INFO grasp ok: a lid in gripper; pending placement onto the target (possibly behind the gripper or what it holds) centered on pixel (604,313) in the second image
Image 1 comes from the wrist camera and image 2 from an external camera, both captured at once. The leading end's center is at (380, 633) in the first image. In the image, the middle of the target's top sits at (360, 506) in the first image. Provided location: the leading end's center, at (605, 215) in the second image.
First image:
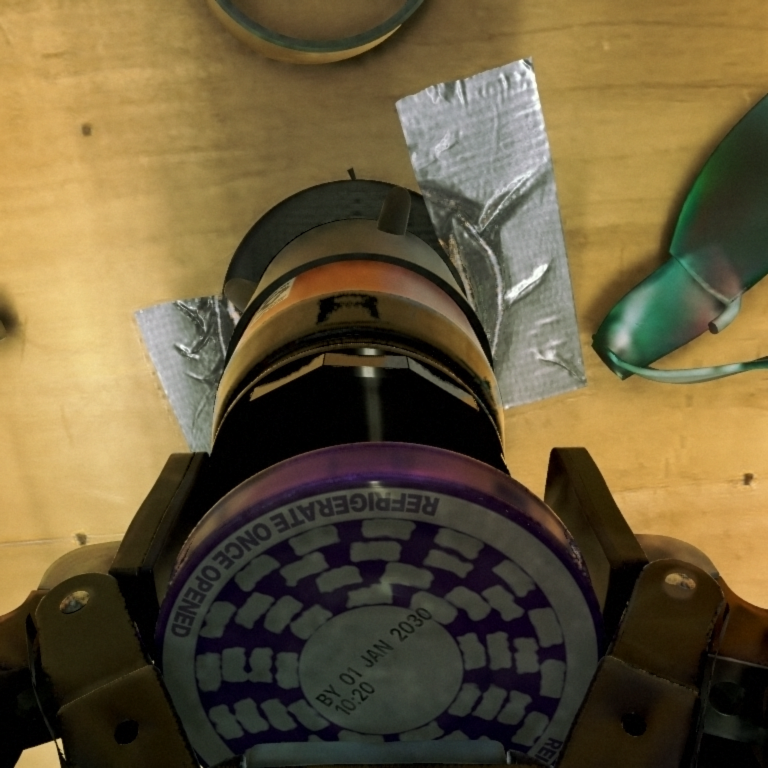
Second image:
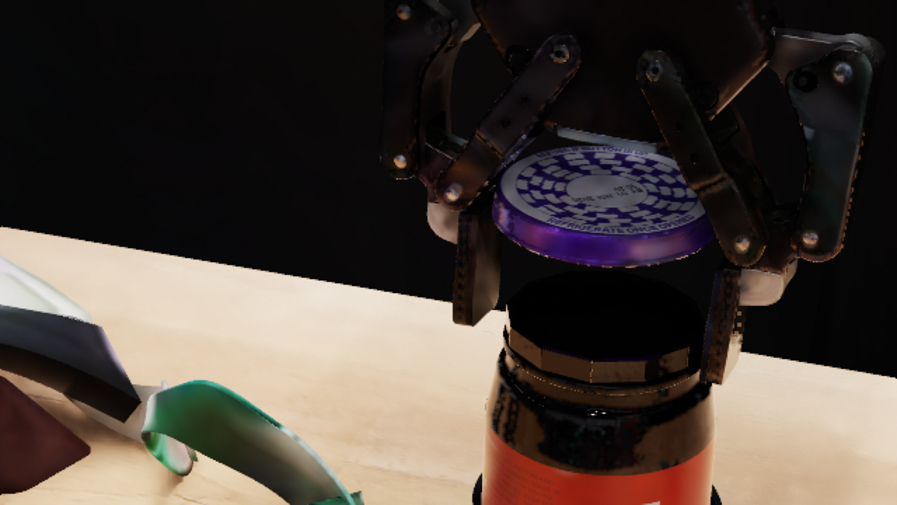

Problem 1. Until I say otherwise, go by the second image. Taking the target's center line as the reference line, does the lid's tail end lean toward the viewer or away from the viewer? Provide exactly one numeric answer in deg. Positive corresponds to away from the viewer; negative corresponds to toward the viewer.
-1
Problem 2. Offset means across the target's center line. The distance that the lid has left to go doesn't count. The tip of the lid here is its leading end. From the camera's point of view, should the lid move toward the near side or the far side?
Toward the near side.
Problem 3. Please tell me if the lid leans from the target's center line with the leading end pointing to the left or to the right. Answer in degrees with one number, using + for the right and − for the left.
0
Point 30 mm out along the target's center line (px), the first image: (359, 611)
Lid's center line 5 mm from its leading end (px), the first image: (380, 656)
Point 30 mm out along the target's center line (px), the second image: (610, 222)
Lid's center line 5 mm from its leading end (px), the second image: (606, 200)
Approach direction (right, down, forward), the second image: [-0.01, 0.90, 0.43]
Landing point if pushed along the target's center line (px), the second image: (599, 304)
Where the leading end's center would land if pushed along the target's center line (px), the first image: (376, 527)
